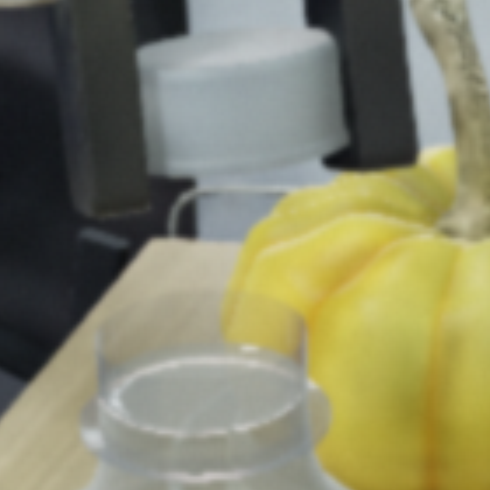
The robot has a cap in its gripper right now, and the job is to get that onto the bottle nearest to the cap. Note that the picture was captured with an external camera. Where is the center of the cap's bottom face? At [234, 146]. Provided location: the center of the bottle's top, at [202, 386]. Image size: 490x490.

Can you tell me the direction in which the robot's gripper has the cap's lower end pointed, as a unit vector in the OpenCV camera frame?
[0.13, 0.92, 0.37]
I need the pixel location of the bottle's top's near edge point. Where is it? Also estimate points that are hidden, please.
[203, 435]
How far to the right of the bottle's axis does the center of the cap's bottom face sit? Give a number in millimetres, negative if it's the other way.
5.2
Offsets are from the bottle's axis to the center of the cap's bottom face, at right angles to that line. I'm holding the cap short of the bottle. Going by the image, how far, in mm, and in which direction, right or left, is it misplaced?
5.2 mm, right
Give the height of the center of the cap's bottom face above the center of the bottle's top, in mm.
23.2
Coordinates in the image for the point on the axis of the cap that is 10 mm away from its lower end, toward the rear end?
[228, 66]
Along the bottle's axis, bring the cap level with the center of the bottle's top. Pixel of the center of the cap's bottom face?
[240, 317]
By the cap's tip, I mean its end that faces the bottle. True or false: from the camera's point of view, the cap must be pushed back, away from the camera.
False
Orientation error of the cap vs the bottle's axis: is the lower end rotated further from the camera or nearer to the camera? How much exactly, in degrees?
7° nearer
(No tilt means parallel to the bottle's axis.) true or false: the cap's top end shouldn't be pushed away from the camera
true
